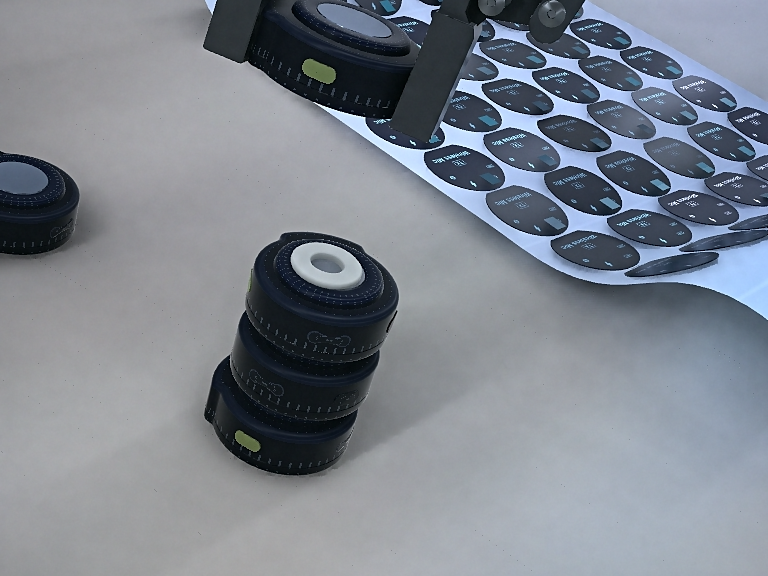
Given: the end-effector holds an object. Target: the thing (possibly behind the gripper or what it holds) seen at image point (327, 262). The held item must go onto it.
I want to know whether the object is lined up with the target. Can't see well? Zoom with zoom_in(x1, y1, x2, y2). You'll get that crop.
zoom_in(90, 0, 450, 360)
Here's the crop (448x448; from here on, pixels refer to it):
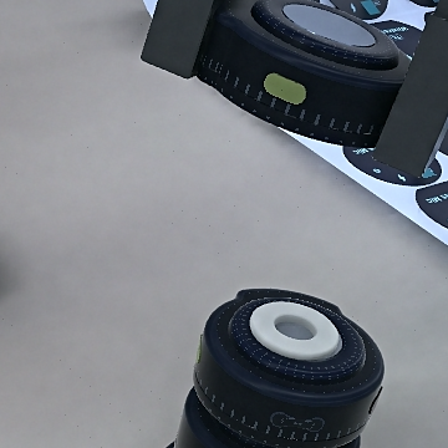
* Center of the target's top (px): x=295, y=326
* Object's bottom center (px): x=295, y=100
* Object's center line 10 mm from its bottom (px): x=318, y=36
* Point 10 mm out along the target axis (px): x=311, y=272
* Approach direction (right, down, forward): [-0.26, 0.80, 0.54]
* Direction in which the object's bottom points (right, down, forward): [-0.34, 0.84, 0.42]
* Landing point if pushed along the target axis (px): x=239, y=308
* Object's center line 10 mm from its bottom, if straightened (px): x=312, y=37
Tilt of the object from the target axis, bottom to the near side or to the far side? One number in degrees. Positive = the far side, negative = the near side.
-7
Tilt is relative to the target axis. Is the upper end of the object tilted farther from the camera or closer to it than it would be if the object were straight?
farther
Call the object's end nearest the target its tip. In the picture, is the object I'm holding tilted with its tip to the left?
Yes
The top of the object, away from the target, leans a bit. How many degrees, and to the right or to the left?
4° to the right
